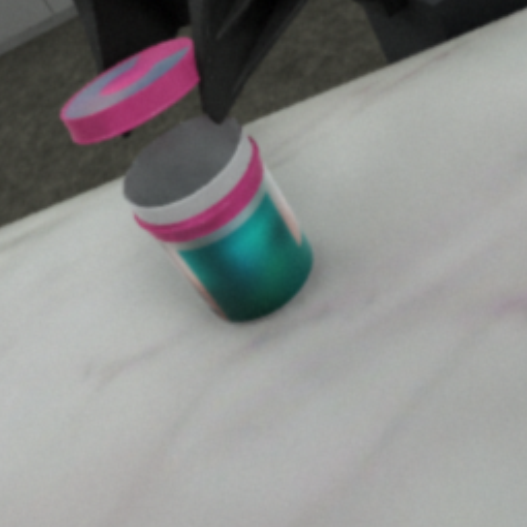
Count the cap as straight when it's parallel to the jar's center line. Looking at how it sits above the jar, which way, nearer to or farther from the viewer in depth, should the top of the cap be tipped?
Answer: Toward the viewer
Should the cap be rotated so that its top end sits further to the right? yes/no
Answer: no
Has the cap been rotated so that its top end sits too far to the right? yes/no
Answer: yes
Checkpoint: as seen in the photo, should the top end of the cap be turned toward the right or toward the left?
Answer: left
